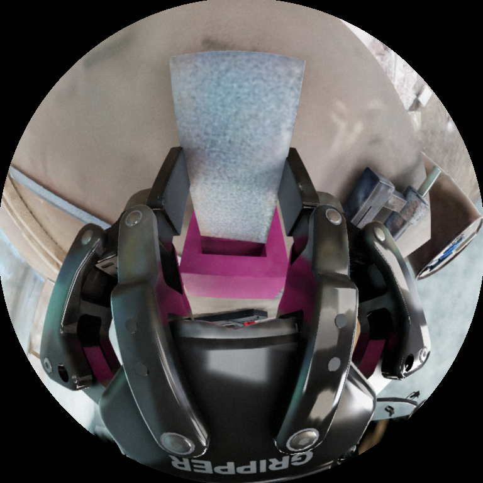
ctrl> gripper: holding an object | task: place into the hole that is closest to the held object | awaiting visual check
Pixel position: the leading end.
[233, 235]
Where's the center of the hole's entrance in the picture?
[232, 248]
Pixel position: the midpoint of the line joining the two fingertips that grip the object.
[232, 158]
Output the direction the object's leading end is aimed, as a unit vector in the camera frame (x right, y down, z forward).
[-0.04, 0.56, 0.82]
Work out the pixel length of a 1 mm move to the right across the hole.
1.3
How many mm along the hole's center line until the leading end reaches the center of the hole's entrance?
13.4 mm
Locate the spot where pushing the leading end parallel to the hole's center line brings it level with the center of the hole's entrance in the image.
[232, 246]
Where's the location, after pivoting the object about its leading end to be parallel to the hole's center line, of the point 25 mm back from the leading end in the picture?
[236, 208]
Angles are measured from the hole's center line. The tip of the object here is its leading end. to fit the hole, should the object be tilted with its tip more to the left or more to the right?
left
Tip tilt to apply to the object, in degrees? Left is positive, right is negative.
+3°
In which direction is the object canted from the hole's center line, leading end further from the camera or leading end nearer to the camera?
Further
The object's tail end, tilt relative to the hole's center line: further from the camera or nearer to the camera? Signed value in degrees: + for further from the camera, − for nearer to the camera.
-4
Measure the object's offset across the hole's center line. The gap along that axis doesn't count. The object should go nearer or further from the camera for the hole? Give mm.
Nearer, 1.6 mm.
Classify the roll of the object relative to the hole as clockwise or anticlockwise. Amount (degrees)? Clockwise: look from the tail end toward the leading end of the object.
Clockwise, 7°
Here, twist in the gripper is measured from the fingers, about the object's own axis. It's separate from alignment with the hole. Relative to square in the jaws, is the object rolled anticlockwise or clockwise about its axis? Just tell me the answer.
Clockwise
